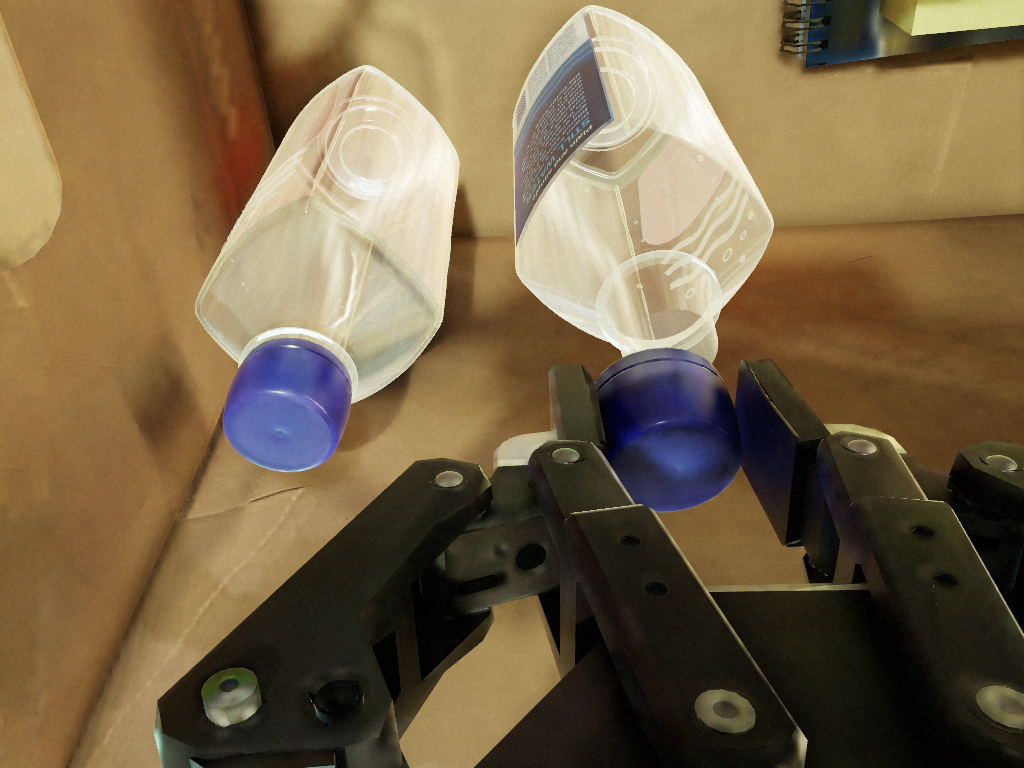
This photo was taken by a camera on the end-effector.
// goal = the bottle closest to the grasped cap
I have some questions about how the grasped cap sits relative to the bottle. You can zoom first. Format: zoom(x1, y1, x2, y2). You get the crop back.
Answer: zoom(490, 230, 740, 480)
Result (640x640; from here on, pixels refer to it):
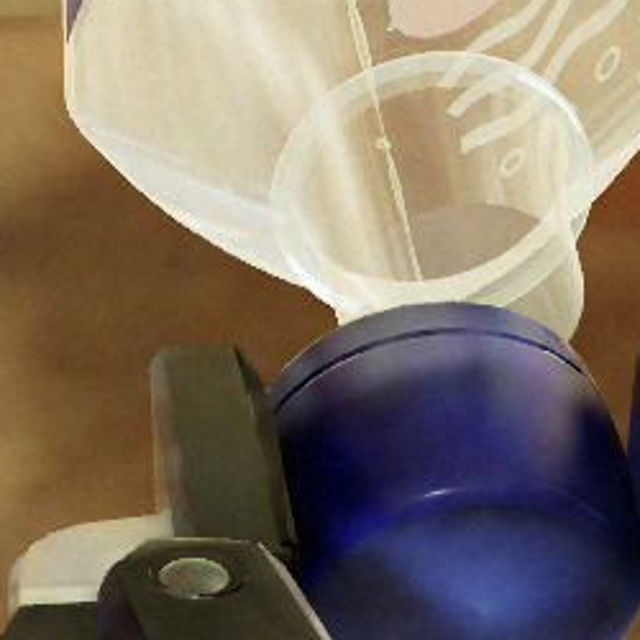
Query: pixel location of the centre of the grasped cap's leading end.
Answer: (422, 428)
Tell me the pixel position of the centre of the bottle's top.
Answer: (462, 306)
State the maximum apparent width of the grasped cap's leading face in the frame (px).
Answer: 351 px
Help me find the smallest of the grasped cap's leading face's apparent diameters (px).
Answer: 247 px
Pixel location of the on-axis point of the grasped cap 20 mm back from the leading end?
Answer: (460, 601)
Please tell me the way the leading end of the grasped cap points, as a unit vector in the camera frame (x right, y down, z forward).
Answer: [-0.02, -0.67, 0.74]
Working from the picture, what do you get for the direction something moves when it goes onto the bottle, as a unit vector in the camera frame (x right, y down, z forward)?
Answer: [-0.01, -0.62, 0.78]
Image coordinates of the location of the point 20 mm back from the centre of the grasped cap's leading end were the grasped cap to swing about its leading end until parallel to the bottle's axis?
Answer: (458, 590)
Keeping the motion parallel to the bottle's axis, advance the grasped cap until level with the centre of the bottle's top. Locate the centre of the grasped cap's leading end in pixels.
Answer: (394, 306)
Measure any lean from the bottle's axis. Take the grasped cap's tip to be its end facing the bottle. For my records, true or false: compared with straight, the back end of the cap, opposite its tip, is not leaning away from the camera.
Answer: False
